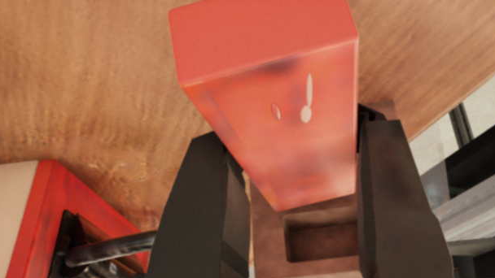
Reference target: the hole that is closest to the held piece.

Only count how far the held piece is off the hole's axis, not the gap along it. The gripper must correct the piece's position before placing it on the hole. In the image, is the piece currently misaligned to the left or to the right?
To the left
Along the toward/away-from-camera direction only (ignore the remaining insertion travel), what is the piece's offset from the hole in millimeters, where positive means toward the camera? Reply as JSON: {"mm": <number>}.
{"mm": -15.2}
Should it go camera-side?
Yes.
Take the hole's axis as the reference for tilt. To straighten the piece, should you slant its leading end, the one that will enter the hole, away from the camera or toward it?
toward
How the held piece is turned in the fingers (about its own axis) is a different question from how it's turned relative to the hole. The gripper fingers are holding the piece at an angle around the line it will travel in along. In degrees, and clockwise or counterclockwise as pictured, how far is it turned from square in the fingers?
8.7 degrees, counterclockwise
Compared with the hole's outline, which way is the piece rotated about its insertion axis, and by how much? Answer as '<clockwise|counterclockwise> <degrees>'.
counterclockwise 6.1
